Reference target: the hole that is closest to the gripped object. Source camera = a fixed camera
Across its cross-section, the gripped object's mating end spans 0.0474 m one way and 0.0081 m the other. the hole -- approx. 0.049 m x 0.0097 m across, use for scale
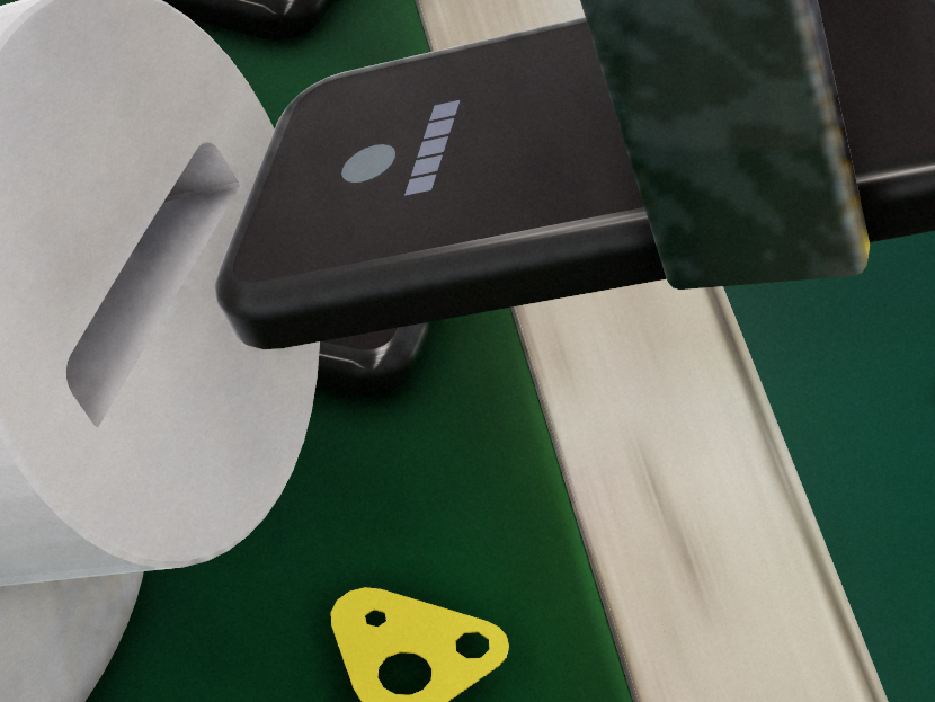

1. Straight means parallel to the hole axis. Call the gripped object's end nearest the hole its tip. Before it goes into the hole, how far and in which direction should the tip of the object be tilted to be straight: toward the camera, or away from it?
8° away from the camera
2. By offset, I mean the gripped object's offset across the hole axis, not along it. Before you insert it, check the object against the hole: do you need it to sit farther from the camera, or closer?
Farther
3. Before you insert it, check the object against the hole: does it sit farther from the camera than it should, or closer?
Closer
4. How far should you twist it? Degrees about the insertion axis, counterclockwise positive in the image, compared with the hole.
-2
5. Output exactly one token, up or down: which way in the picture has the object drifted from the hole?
up
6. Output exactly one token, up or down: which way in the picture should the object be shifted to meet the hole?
down
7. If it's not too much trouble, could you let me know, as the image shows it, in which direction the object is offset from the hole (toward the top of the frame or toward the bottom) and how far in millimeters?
Toward the top of the frame, 5 mm
